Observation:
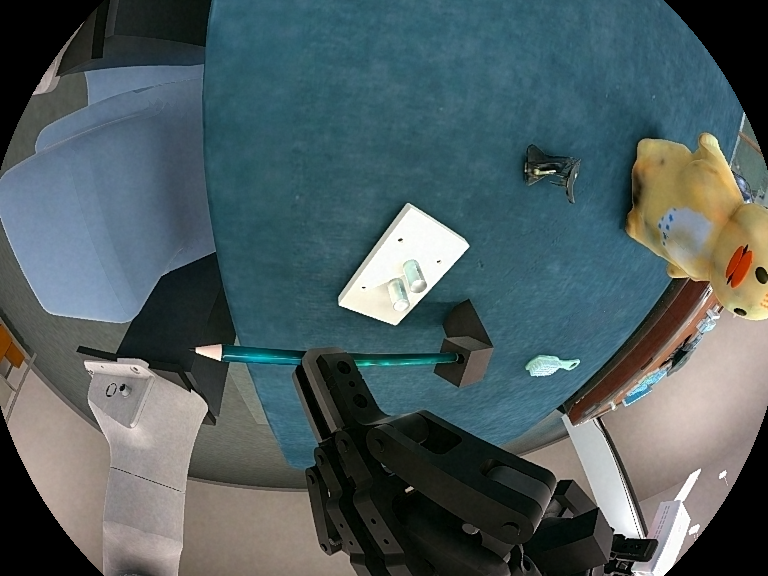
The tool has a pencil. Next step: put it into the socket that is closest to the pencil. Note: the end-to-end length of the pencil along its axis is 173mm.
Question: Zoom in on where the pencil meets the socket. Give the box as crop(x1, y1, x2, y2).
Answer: crop(390, 290, 490, 390)
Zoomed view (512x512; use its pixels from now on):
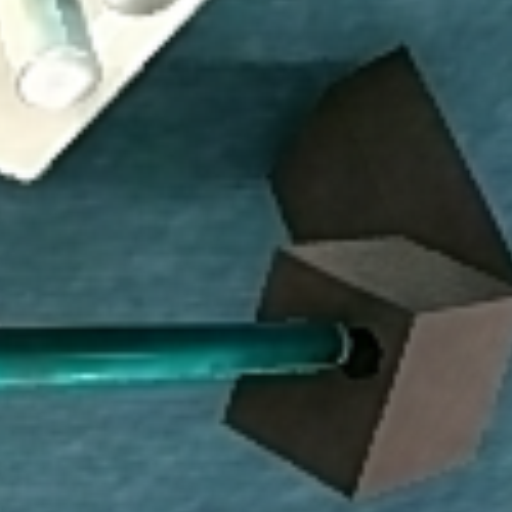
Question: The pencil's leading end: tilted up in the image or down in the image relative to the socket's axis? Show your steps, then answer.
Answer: Leading end at (334,344)
50 mm back along its center line: (100,353)
If it were straight, that would be at (99,381)
The difference has a component of 27.6 px up in the image
At about 8.16 px/mm, that's 27.6 / 8.16 = 3.4 mm
Its tail end leans asin(3.4 / 50) = 4° that way, so its leading end points down in the image
Answer: Down
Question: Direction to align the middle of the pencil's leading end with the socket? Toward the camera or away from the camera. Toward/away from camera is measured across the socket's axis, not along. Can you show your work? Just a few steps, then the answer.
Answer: Leading end at (334,344), socket at (358,354)
Gap along the axis ≈ 1.4 mm
Pushed straight in, it lands at (340,343)
Its miss has a component of 16.3 px away from the camera
Scale that way ≈ 5.57 px/mm
Offset = 16.3 / 5.57 = 2.9 mm
Answer: Toward
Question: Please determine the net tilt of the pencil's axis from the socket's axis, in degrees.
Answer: 4°
